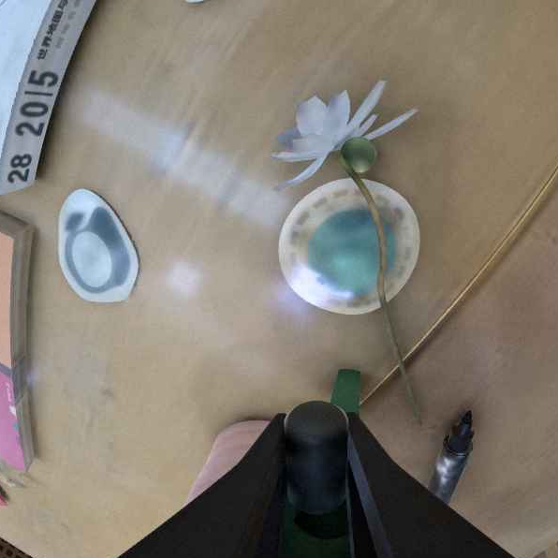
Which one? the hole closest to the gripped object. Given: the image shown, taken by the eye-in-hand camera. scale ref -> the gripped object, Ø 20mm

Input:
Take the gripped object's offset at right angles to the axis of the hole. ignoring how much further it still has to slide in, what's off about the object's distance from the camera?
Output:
it's too far

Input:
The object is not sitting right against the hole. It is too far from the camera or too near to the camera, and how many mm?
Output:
Too far from the camera, by 3.9 mm.

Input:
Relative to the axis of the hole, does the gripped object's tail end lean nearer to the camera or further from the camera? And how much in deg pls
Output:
further, 1°

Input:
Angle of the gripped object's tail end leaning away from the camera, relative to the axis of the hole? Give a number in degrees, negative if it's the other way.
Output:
+1

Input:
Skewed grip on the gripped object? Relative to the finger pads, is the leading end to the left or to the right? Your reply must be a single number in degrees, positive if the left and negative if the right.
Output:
0

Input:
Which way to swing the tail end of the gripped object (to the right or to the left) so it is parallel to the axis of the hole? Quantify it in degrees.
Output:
right, 1°
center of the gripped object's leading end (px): (317, 491)
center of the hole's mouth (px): (328, 507)
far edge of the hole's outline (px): (329, 479)
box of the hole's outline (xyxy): [291, 479, 364, 538]
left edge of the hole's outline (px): (291, 506)

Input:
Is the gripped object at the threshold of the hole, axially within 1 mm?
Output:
no
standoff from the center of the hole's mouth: 4.3 mm
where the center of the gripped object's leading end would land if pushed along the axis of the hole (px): (316, 498)
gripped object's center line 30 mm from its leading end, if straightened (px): (318, 431)
